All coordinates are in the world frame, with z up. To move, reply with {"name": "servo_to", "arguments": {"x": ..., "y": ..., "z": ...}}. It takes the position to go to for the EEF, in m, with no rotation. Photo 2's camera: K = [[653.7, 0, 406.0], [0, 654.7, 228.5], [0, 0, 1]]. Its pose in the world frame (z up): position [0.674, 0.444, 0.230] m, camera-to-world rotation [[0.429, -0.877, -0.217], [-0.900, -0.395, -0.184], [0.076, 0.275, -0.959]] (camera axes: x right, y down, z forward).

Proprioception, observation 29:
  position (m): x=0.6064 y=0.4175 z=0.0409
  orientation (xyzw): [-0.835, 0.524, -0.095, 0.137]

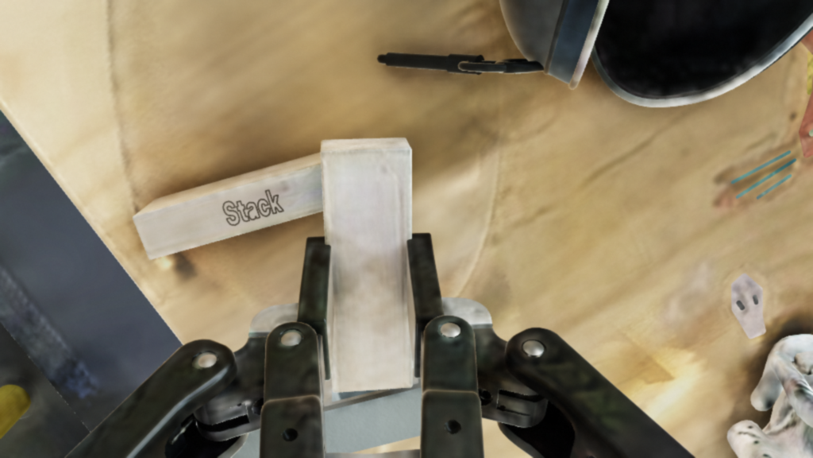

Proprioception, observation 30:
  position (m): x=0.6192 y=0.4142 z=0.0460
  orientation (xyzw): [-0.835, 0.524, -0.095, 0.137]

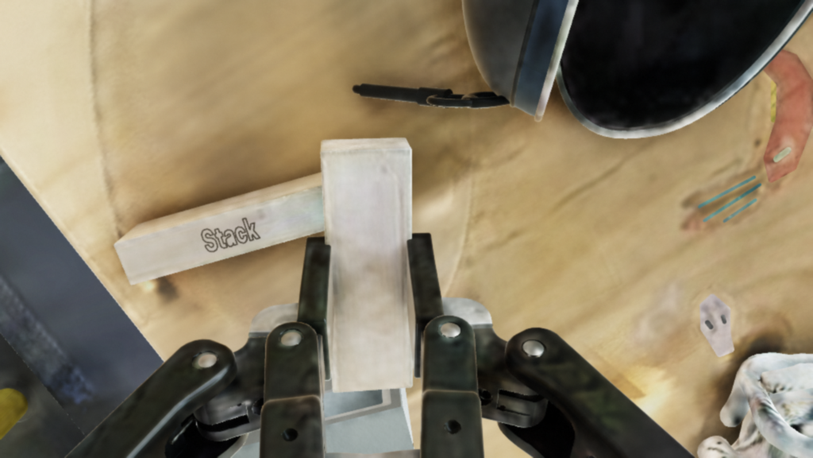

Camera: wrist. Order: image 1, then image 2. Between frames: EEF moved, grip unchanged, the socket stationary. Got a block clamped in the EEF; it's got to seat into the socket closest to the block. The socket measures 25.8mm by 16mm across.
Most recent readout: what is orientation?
[-0.835, 0.524, -0.095, 0.137]
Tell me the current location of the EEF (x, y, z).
x=0.6192 y=0.4142 z=0.0460
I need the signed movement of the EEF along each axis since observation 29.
x=0.0128 y=-0.0033 z=0.0051
